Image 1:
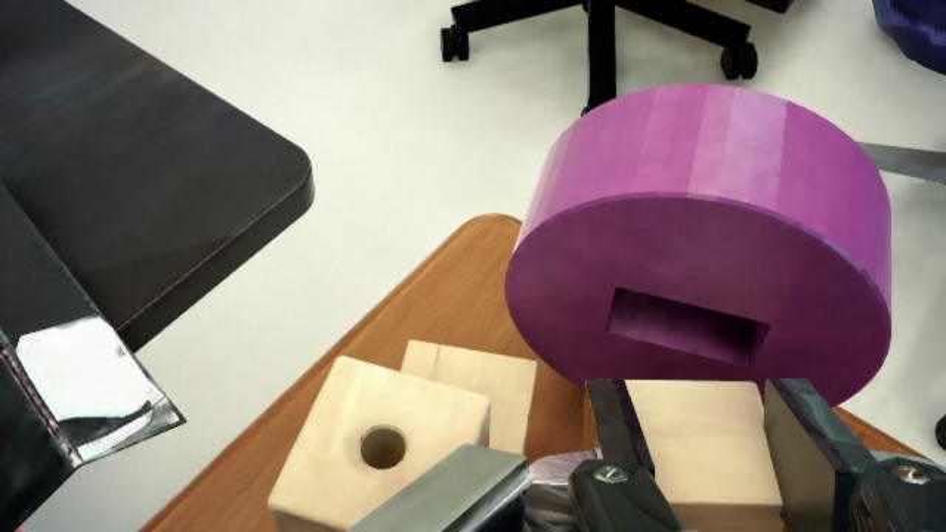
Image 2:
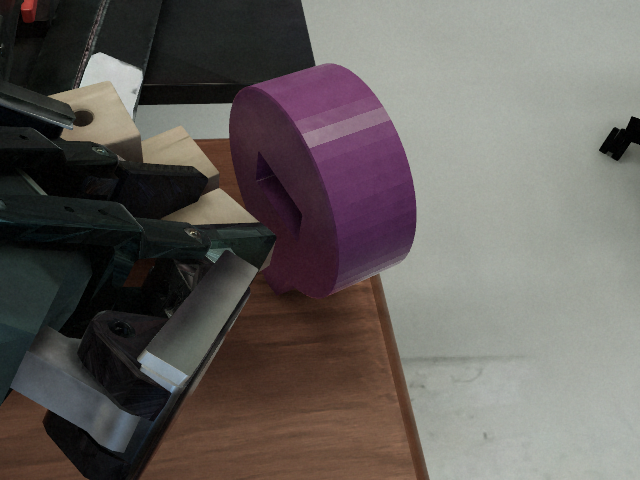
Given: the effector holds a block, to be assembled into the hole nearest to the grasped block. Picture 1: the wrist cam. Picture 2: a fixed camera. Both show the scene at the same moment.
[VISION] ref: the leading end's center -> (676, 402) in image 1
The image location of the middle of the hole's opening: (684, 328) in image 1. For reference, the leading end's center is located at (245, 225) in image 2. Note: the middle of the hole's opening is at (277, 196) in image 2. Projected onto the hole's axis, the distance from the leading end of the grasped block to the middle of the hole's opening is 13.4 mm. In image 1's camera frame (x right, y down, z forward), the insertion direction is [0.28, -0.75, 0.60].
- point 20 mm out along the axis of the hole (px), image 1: (670, 409)
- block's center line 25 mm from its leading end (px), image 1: (696, 507)
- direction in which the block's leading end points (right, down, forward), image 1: [0.03, -0.66, 0.75]
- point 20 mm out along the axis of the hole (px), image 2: (226, 215)
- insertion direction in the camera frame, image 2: [0.85, -0.35, 0.39]
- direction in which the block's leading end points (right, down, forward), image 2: [0.67, -0.41, 0.62]
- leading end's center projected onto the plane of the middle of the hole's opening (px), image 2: (278, 213)
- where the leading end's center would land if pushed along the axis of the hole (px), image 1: (685, 349)
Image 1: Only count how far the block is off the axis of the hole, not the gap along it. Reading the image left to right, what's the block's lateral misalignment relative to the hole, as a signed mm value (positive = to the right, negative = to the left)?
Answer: +1.0 mm
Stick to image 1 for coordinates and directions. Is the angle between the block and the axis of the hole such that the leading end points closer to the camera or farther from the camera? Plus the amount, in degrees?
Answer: farther, 9°
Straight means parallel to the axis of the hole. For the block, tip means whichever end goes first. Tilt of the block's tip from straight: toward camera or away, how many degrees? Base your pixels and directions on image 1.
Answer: Away, 9°
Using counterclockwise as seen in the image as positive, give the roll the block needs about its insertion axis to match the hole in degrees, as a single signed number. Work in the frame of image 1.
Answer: -4
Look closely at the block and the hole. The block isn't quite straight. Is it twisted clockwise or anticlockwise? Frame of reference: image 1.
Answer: anticlockwise
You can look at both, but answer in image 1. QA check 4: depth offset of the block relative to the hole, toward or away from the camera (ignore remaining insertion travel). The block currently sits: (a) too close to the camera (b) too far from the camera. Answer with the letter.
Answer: b
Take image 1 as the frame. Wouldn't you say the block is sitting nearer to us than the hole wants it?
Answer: No
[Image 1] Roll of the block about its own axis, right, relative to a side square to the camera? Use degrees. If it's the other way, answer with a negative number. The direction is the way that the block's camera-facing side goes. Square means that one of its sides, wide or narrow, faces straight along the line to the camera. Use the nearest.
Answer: +14
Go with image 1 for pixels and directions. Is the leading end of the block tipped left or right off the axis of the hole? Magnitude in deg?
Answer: left, 15°
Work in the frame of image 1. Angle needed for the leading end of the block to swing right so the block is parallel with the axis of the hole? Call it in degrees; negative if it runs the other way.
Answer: +15
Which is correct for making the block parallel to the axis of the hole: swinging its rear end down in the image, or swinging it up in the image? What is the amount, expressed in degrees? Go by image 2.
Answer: up, 6°
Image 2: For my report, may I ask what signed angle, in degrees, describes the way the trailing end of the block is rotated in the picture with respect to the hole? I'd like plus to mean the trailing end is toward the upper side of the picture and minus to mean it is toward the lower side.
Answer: -6°
